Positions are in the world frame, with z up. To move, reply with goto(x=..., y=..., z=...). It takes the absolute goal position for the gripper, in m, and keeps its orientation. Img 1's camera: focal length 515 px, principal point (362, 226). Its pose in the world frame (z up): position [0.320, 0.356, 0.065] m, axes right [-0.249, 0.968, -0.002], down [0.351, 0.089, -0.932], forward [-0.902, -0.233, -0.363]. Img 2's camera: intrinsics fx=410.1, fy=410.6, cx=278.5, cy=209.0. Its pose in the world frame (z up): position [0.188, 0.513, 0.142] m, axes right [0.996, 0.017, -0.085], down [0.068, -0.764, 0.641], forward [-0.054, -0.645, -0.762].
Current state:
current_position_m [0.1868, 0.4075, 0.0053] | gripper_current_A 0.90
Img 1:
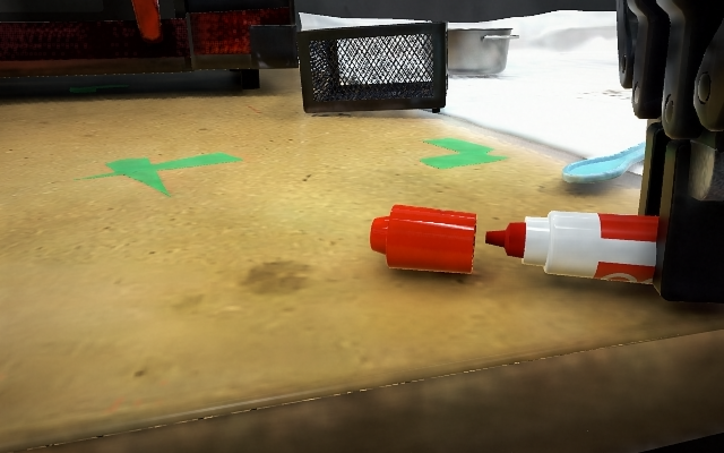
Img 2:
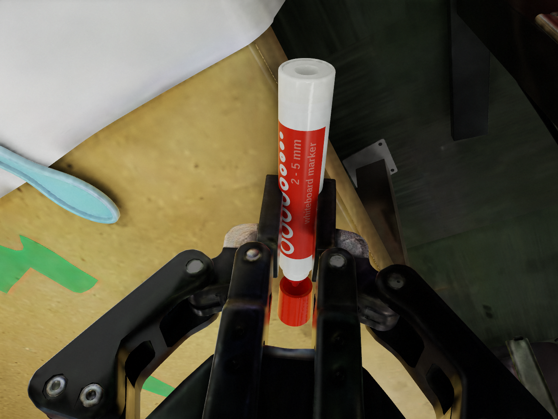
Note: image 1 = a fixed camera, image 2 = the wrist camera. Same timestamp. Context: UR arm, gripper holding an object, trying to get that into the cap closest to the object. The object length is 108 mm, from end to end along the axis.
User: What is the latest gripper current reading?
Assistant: 0.90 A
